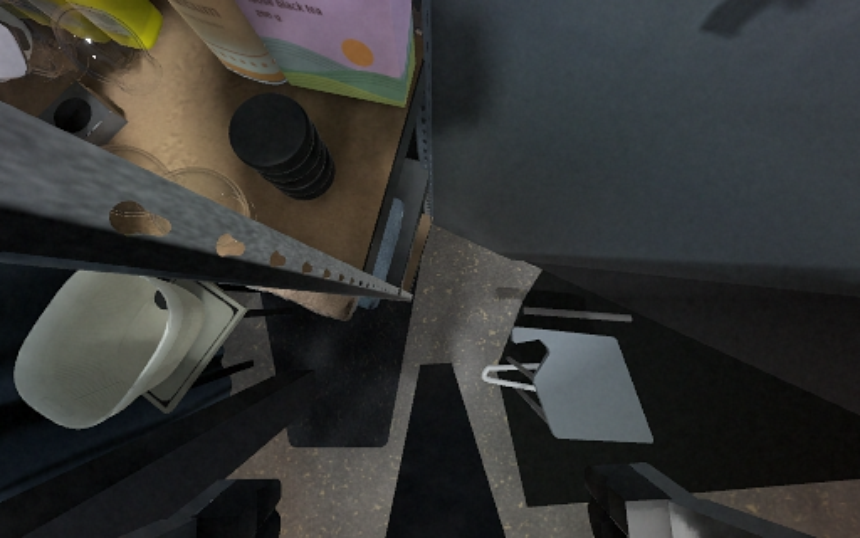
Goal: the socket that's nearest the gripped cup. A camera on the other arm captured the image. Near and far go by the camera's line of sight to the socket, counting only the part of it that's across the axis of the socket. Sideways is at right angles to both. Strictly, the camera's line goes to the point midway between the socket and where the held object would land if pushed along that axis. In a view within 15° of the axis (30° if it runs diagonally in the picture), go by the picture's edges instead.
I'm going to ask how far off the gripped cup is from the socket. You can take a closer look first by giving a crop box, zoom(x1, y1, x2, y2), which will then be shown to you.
zoom(0, 0, 170, 170)
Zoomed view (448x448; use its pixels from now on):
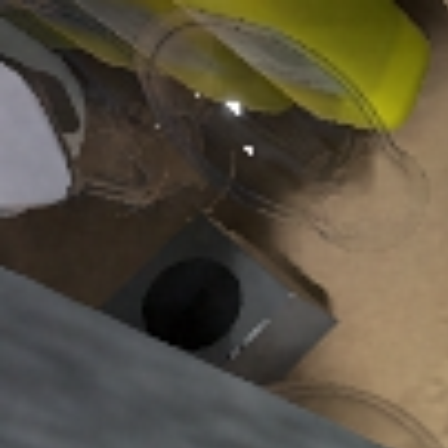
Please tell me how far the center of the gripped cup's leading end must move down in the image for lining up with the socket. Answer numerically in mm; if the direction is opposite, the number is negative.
+33.9
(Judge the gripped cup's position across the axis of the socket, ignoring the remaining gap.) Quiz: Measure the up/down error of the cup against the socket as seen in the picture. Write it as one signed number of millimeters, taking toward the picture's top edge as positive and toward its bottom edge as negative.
+33.9 mm
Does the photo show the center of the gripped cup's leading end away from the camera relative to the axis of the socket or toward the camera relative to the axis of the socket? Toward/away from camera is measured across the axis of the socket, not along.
toward
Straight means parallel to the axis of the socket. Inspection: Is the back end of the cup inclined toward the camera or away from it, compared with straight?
The back end is inclined 4° toward the camera.
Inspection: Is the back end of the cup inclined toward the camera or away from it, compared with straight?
The back end is inclined 4° toward the camera.
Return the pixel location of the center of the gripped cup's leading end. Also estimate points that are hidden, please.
(111, 171)
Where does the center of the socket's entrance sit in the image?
(192, 304)
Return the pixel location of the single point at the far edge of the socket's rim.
(152, 281)
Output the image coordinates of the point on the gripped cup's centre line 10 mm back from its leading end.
(81, 151)
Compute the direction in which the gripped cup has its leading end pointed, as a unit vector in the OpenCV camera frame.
[-0.08, 0.12, 0.99]
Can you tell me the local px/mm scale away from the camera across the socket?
1.9
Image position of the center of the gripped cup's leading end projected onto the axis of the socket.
(40, 225)
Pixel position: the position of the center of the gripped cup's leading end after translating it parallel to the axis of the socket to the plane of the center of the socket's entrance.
(252, 256)
